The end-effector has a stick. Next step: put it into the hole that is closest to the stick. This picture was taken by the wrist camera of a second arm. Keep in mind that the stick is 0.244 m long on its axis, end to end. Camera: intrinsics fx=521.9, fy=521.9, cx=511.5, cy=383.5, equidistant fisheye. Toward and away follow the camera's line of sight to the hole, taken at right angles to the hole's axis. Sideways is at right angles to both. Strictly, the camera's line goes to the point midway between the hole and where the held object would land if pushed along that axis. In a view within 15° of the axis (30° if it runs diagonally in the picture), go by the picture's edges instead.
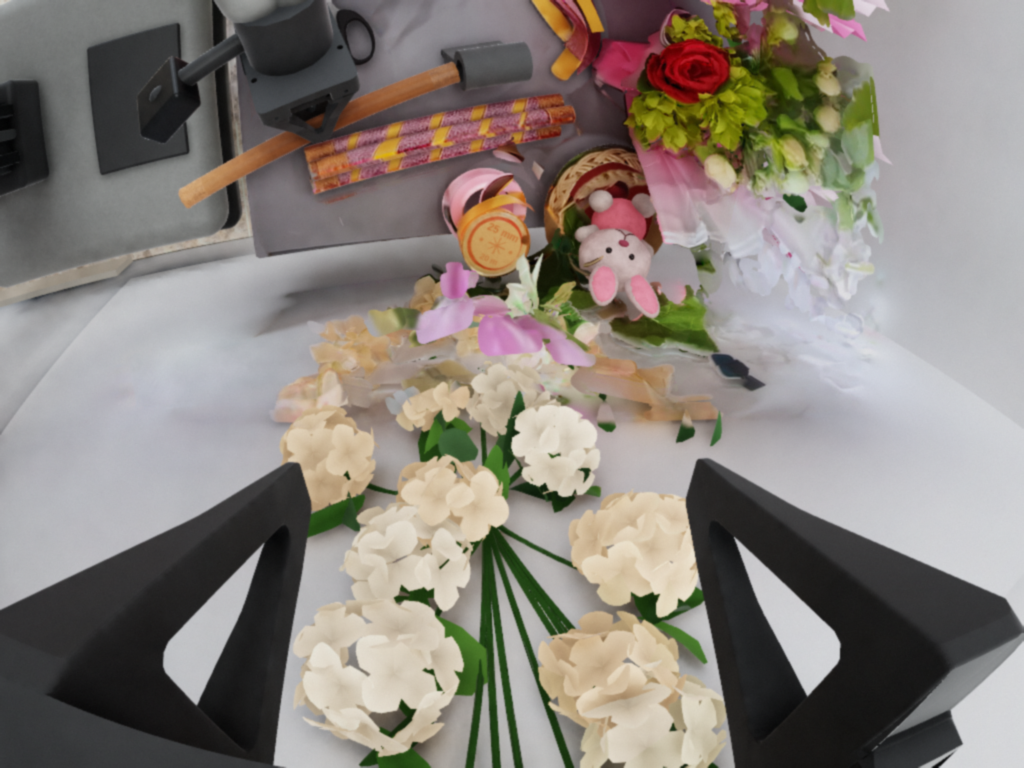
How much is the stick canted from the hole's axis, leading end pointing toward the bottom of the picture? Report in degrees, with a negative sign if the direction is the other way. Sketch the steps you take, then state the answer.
Leading end at (456, 71)
50 mm back along its center line: (398, 92)
If it were straight, that would be at (395, 83)
The difference has a component of 9.6 px toward the bottom of the picture
At about 1.2 px/mm, that's 9.6 / 1.2 = 8.0 mm
Its rear end leans asin(8.0 / 50) = 9° that way, so its leading end points toward the top of the picture
So: -9
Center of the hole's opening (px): (460, 70)
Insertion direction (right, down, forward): [0.93, -0.30, 0.19]
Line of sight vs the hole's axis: 76°
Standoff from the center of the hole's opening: 4.2 mm
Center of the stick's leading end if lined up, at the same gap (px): (454, 71)
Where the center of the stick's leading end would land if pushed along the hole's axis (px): (461, 70)
